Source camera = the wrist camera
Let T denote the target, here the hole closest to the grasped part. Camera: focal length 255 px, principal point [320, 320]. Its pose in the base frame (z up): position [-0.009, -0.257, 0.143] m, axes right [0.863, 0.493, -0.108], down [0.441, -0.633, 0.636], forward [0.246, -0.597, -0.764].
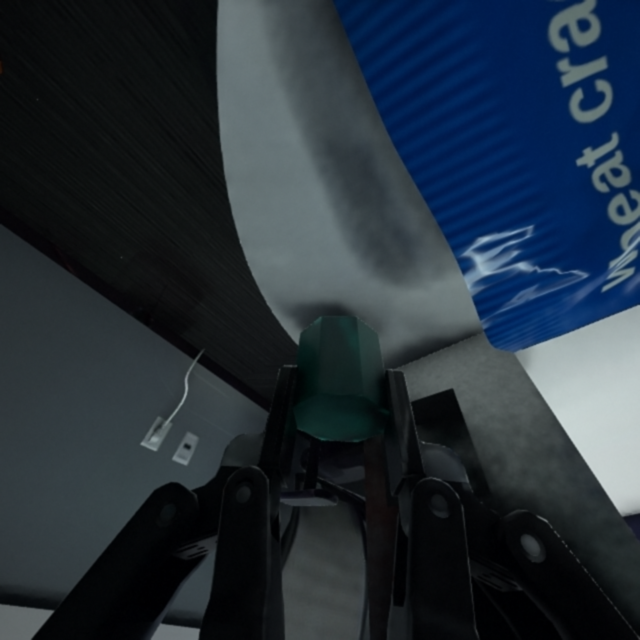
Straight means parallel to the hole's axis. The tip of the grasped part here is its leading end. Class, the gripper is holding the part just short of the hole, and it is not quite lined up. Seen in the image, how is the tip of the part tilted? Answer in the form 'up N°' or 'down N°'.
up 8°
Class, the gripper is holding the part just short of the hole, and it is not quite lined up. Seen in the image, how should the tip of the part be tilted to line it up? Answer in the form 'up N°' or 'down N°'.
down 8°
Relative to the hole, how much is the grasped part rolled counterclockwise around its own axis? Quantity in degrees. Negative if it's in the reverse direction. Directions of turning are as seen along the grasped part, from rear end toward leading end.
0
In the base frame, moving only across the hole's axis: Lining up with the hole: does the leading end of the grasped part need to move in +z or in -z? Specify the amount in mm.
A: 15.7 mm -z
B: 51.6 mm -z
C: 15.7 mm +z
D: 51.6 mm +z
C
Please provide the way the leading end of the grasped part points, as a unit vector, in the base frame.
[0.97, -0.22, -0.08]
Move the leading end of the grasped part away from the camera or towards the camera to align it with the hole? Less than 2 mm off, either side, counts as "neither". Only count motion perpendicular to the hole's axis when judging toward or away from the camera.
towards
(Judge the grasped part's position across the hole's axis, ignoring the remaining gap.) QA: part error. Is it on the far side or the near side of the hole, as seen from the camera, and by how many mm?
Far side, 19.5 mm
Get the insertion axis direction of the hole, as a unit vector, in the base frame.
[0.95, -0.32, 0.00]
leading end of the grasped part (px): [366, 394]
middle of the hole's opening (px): [422, 444]
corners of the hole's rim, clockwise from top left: [378, 412], [452, 387], [492, 496], [386, 509]
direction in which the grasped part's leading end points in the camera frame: [0.74, 0.52, 0.43]
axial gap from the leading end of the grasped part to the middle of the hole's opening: 24.2 mm
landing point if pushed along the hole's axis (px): [394, 418]
